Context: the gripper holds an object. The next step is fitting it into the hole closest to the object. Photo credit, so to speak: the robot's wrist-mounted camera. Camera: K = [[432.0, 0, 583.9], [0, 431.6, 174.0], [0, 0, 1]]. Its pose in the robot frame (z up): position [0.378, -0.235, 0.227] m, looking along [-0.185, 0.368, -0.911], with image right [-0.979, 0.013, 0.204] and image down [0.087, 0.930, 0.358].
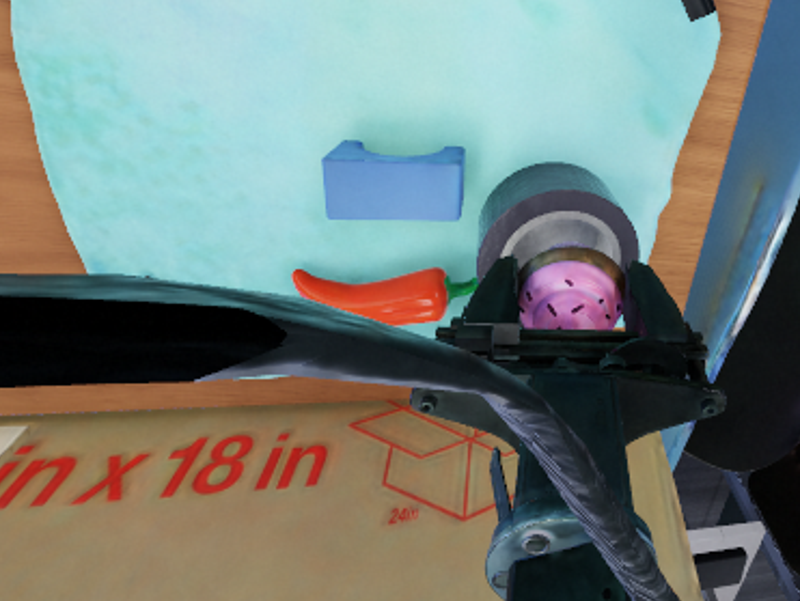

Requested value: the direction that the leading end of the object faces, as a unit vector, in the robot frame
[-0.16, -0.01, -0.99]

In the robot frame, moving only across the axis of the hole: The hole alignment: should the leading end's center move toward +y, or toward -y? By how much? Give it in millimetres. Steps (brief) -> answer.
Move to the right ≈ -3.8 mm, along [-0.98, -0.21, 0.00]
Move away from the viewer ≈ -0.2 mm, along [-0.21, 0.98, 0.00]
y: -3.8 × -0.21 + -0.2 × 0.98 = 0.6 mm
=> +y, 0.6 mm

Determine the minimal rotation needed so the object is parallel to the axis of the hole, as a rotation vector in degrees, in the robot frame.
[0, -9, 0]

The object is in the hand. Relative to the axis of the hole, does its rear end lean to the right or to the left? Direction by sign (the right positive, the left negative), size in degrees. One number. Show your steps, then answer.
Leading end at [569, 266]
30 mm back along its center line: [570, 306]
If it were straight, that would be at [581, 304]
The difference has a component of 10.9 px to the left
At about 2.3 px/mm, that's 10.9 / 2.3 = 4.7 mm
Its rear end leans asin(4.7 / 30) = 9° that way, so its leading end points to the right
=> -9

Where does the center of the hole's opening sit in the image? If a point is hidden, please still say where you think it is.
[561, 265]

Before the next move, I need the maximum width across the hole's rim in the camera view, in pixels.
107 px

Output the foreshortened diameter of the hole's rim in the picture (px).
89 px

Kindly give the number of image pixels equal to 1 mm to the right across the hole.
2.0

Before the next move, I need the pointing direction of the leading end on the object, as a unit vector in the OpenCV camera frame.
[-0.04, -0.37, 0.93]

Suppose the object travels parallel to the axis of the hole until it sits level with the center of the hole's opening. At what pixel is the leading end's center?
[568, 263]
